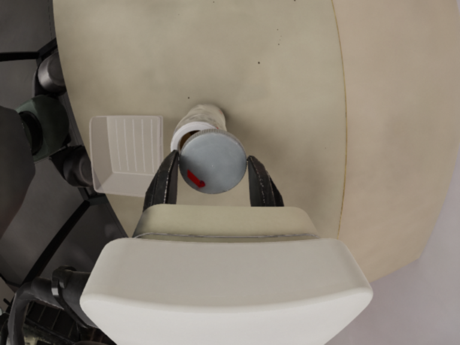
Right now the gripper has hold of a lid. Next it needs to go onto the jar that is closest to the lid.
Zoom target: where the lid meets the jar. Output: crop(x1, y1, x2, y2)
crop(130, 80, 260, 210)
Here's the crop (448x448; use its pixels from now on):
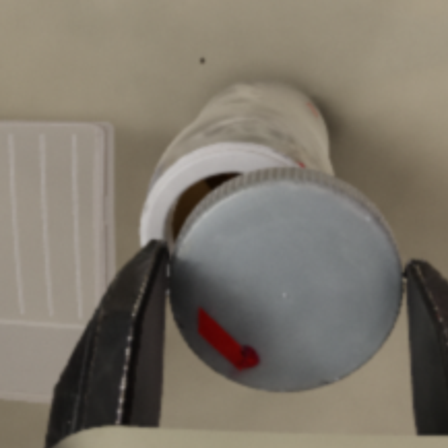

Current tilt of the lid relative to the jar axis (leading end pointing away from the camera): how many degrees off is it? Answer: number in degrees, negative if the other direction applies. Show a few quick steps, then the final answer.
If it were straight, the lid would be seen about 22° from end-on
It's seen about 23° from end-on
Its rear end leans 23 - 22 = 1° away from the camera, so its leading end points towards the camera
=> -1

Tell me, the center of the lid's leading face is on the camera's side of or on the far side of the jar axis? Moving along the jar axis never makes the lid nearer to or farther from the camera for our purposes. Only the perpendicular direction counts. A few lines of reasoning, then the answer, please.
Leading end at x=285, y=277, jar at x=233, y=241
Gap along the axis ≈ 13.3 mm
Pushed straight on, it lands at x=287, y=256
Its miss has a component of 6.1 px away from the camera
Scale that way ≈ 3.96 px/mm
Offset = 6.1 / 3.96 = 1.5 mm
=> far side

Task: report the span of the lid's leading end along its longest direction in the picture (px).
228 px

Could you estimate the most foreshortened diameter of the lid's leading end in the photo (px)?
209 px

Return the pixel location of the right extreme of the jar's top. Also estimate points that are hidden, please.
x=324, y=256

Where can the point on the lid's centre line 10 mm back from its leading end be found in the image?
x=285, y=296

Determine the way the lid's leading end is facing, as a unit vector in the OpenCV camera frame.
[-0.07, -0.45, 0.89]

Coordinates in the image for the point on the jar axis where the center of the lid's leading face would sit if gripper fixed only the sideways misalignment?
x=227, y=261
